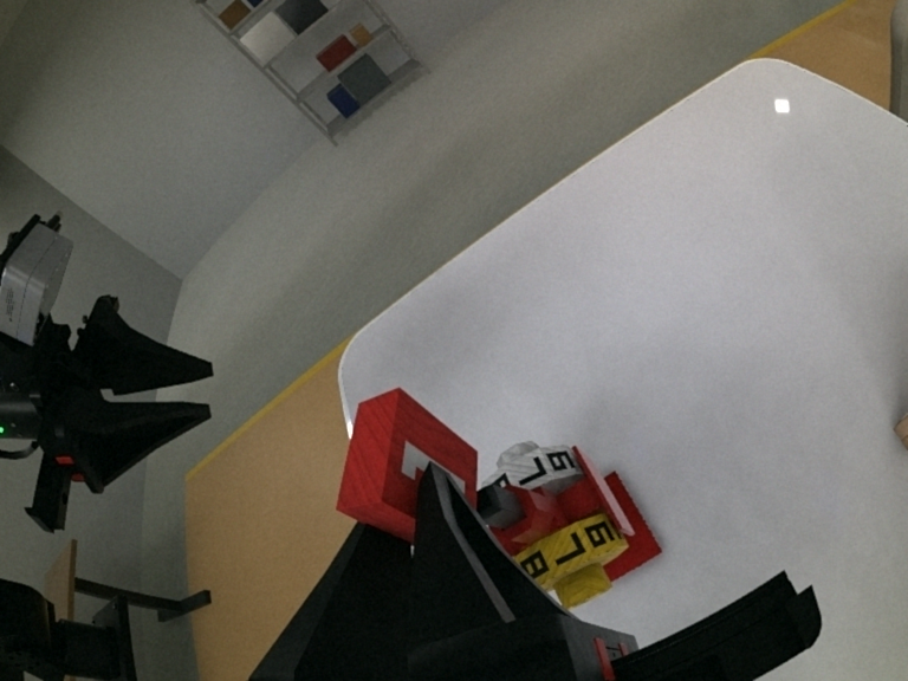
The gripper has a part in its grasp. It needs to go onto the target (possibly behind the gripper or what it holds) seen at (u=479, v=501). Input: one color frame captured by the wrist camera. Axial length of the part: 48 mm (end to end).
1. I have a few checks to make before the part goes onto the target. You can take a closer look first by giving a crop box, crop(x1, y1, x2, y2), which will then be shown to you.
crop(360, 410, 550, 600)
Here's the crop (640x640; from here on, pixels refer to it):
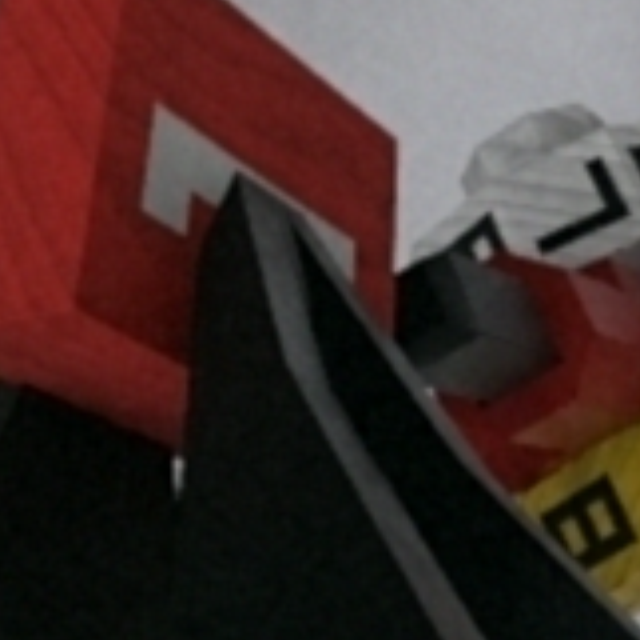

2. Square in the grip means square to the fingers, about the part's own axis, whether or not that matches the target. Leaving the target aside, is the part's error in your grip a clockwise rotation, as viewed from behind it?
Yes

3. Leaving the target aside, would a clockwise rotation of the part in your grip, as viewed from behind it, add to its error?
Yes

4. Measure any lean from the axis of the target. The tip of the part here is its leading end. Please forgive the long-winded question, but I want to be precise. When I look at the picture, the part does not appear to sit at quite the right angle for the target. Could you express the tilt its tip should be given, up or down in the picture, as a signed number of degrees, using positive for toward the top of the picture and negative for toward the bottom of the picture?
+9°

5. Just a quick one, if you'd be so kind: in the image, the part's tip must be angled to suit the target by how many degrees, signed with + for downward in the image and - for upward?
-9°

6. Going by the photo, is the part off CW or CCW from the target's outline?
It's off 14° CW.

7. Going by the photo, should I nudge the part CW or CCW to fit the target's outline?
Nudge it 14° CCW.

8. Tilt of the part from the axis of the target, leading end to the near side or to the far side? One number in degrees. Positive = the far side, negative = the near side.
-7

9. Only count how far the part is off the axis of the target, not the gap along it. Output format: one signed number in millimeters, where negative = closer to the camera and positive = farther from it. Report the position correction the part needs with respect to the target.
-5.9

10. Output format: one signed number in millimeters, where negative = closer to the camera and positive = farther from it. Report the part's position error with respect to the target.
5.9

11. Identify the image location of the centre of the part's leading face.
(323, 311)

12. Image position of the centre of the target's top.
(403, 307)

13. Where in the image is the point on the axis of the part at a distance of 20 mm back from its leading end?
(214, 244)

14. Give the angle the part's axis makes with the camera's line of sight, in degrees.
41

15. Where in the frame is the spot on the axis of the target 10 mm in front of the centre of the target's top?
(359, 292)

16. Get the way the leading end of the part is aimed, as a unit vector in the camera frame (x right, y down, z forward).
[0.56, 0.60, 0.57]

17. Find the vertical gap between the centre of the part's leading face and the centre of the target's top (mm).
6.5

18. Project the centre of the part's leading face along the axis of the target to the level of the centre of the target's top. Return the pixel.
(352, 320)

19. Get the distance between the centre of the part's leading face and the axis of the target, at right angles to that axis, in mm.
6.8
